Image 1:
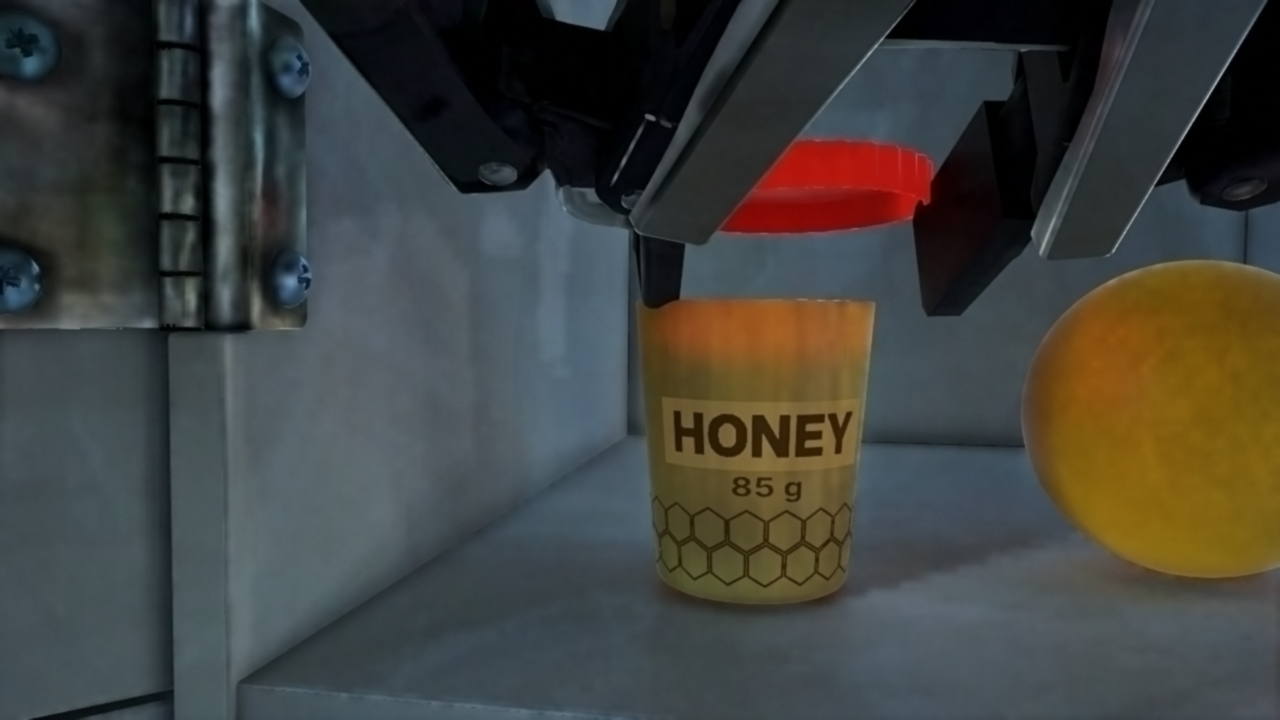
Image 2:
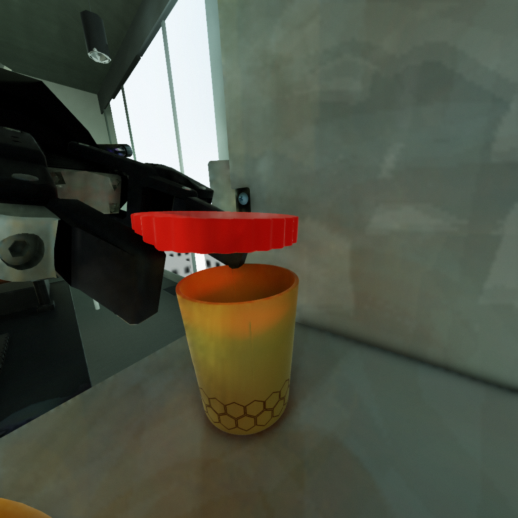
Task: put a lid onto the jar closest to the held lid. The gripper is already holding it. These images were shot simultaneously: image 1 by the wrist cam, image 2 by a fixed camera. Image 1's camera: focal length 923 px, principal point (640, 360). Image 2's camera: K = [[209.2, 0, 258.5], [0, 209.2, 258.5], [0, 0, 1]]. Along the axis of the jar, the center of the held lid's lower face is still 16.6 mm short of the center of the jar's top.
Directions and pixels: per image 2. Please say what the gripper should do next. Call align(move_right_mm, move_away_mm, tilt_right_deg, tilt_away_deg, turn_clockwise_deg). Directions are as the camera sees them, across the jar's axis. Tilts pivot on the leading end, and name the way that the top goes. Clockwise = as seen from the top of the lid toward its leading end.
align(5.1, 5.4, -4, 2, 0)
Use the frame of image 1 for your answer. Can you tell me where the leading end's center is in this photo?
(794, 213)
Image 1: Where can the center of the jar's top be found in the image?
(753, 301)
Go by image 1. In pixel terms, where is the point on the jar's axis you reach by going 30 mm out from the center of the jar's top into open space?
(756, 142)
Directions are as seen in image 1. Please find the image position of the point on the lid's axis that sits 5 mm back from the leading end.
(794, 187)
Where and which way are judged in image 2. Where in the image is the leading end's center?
(221, 237)
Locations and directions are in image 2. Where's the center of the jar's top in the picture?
(238, 278)
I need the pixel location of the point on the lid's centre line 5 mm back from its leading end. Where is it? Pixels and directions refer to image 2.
(220, 222)
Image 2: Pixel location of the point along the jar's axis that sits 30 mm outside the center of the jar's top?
(232, 196)
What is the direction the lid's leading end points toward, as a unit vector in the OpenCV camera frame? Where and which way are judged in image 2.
[-0.02, 0.97, 0.25]
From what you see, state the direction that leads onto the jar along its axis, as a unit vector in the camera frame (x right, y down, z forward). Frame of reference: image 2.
[0.04, 0.97, 0.23]
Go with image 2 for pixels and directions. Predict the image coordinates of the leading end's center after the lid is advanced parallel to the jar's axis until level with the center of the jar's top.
(225, 284)
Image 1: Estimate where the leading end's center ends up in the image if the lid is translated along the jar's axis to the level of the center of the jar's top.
(793, 301)
